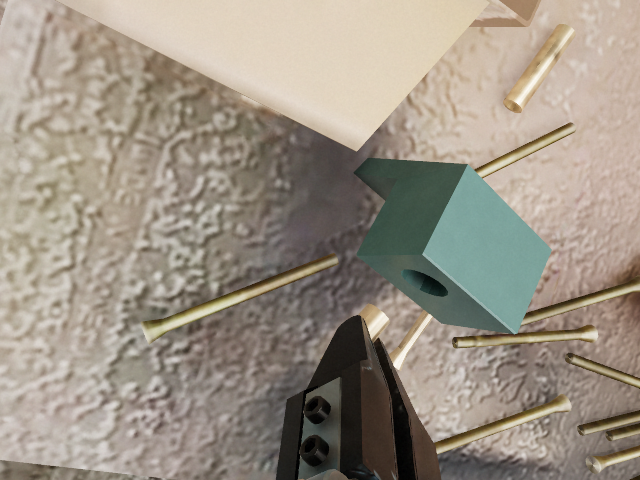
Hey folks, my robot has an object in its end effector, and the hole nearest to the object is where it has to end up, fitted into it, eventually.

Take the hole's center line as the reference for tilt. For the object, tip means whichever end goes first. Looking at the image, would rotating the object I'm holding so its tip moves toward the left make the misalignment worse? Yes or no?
No
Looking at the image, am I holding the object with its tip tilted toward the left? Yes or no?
No
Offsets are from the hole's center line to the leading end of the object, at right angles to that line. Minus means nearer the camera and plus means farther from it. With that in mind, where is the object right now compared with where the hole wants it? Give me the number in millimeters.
+9 mm
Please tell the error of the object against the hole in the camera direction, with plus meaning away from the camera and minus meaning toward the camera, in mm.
+9 mm
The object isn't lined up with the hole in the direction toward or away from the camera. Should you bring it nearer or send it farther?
Nearer
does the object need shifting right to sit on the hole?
yes
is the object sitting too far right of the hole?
no
